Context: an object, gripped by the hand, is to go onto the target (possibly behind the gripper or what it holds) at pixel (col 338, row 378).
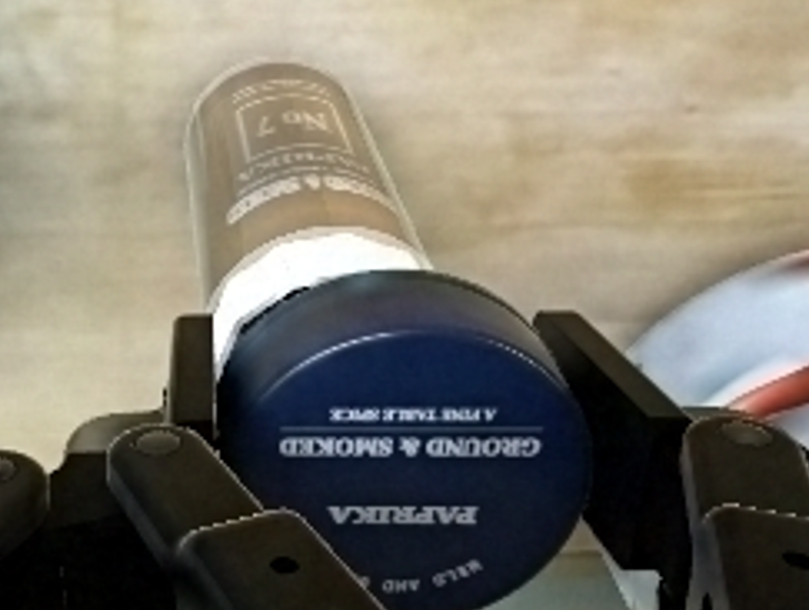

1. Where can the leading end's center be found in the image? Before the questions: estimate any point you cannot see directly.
[382, 423]
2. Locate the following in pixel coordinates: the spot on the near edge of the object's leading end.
[337, 276]
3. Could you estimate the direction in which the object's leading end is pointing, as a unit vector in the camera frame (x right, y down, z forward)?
[0.03, -0.42, 0.91]
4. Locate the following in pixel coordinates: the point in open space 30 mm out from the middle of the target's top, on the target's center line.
[374, 497]
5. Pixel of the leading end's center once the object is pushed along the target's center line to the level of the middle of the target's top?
[346, 314]
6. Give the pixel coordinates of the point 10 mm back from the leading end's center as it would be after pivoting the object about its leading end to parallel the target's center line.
[398, 469]
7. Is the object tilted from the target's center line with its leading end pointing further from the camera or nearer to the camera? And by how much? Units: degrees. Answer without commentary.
6.5 degrees further
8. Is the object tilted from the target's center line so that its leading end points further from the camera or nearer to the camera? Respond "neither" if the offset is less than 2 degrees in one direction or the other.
further
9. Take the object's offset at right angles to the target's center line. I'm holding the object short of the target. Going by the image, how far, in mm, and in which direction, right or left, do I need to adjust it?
4.6 mm, left
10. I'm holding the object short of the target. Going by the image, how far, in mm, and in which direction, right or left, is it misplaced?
4.6 mm, right
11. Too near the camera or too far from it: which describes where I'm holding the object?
Too near the camera.
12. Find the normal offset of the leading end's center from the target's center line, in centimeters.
1.39
